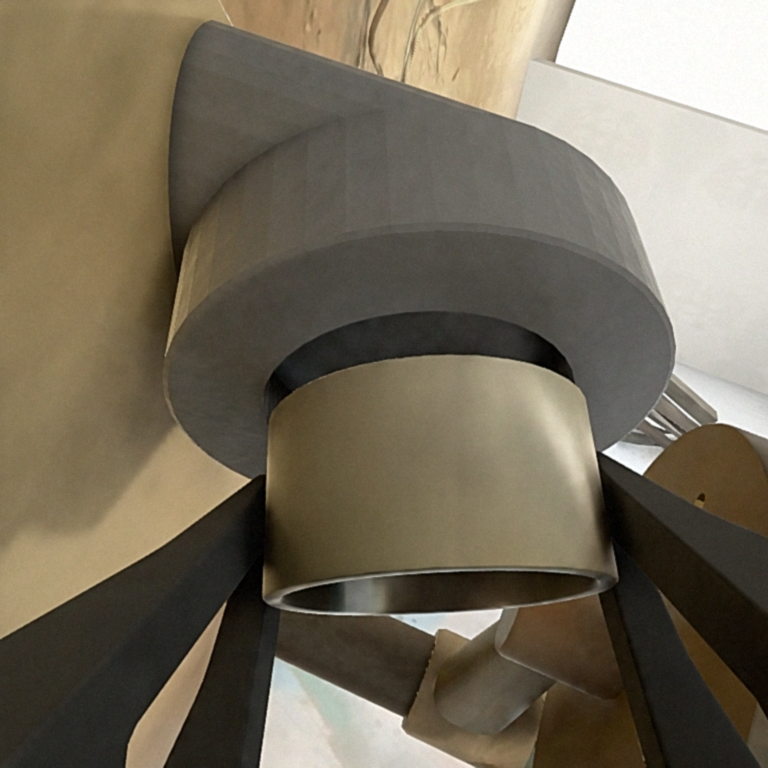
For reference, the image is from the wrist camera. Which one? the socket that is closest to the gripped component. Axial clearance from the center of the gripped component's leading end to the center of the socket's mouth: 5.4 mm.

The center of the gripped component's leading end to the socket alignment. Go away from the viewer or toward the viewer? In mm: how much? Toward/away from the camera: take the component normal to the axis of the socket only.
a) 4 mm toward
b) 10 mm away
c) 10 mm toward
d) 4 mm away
d
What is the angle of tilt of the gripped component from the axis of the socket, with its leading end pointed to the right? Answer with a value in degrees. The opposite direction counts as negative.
1
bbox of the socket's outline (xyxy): [262, 311, 573, 476]
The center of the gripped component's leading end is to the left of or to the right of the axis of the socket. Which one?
right
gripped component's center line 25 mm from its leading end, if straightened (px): (437, 562)
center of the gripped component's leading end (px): (426, 425)
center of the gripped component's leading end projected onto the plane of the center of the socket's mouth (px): (423, 399)
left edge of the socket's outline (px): (266, 422)
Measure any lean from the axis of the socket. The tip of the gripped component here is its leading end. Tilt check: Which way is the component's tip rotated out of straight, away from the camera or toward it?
The tip is rotated 9° toward the camera.
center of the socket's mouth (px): (417, 410)
